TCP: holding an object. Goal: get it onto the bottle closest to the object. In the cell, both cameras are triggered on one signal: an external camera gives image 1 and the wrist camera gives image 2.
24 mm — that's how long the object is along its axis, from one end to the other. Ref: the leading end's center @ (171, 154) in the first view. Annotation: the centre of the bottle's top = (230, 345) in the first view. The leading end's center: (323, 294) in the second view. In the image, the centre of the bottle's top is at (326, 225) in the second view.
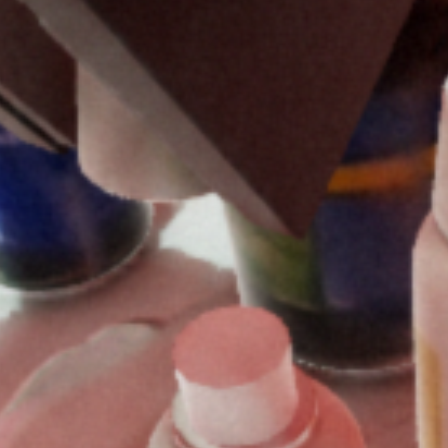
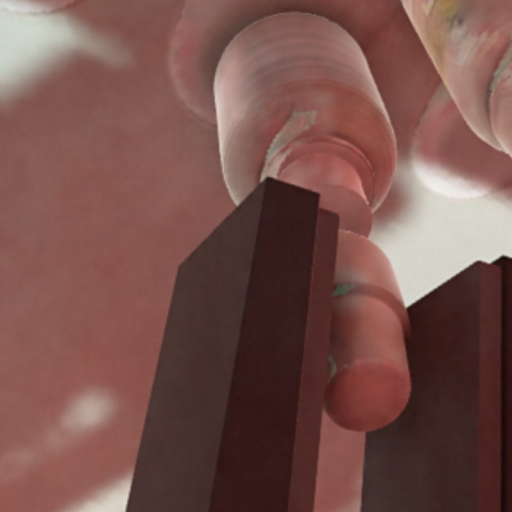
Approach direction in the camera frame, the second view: [-0.14, -0.45, 0.88]
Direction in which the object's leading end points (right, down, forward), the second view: [-0.24, -0.37, 0.90]
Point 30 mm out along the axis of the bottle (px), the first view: (184, 128)
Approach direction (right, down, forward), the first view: [0.15, 0.65, 0.75]
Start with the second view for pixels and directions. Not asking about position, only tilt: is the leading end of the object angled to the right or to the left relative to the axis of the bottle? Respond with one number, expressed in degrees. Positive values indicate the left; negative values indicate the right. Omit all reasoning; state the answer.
6.3
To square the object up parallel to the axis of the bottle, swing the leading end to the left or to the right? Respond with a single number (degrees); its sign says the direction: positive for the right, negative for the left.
6.3
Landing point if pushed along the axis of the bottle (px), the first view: (208, 321)
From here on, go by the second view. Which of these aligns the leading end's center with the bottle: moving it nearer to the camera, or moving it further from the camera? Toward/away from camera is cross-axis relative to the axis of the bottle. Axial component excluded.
Further
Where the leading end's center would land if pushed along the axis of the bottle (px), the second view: (304, 203)
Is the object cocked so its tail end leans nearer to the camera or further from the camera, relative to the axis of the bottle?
Nearer
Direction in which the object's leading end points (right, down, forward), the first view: [0.04, 0.70, 0.71]
